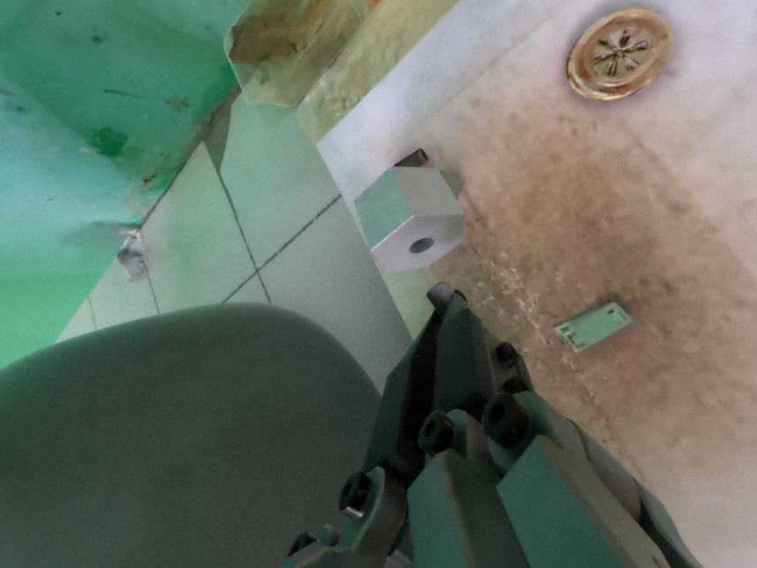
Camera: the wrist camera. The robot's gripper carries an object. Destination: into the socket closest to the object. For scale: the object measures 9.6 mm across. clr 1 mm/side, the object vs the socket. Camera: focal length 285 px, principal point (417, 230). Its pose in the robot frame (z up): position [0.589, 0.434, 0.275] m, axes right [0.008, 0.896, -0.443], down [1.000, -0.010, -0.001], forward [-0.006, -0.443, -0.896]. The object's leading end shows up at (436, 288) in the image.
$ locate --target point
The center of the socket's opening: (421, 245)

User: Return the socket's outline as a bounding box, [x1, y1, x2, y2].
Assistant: [409, 237, 434, 253]

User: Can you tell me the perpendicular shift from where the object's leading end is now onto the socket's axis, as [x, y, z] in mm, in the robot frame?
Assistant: [0.4, 0.9, -2.7]

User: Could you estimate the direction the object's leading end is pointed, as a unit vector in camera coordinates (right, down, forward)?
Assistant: [-0.54, -0.71, 0.45]

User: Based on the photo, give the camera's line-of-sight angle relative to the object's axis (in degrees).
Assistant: 75

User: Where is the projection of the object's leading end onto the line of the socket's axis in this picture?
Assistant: (441, 288)

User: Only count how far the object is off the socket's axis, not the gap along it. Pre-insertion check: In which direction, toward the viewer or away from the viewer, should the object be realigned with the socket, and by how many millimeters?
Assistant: Away from the viewer, 2.3 mm

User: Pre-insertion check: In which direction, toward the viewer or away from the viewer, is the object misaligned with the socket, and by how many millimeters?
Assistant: Toward the viewer, 2.3 mm

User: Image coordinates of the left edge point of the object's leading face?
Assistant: (426, 295)

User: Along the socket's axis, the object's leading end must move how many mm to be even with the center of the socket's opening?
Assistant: 20.7 mm

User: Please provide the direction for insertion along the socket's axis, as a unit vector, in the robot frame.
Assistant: [-0.78, -0.54, -0.31]

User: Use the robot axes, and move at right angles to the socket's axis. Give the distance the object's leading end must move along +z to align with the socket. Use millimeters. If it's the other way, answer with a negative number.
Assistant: -2.7

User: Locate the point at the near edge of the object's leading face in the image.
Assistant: (434, 285)

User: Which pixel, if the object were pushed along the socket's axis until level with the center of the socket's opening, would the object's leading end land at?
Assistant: (416, 245)

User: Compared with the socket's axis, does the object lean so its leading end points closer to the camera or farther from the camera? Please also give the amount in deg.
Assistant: 4° closer

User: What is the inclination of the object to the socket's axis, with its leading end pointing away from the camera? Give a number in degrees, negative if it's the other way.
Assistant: -4

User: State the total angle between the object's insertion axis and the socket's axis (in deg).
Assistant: 12
